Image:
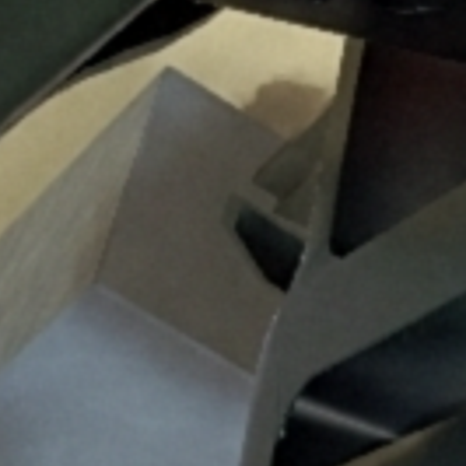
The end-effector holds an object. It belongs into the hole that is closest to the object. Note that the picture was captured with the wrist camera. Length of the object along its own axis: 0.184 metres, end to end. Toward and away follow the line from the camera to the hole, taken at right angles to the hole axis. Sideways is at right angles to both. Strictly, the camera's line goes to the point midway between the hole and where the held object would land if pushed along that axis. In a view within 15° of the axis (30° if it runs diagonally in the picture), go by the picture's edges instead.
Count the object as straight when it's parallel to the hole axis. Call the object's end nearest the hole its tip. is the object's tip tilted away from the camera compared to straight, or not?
yes

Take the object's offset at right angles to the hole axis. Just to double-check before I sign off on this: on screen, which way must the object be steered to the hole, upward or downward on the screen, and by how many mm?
Downward, 4.7 mm

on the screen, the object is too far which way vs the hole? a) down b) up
b
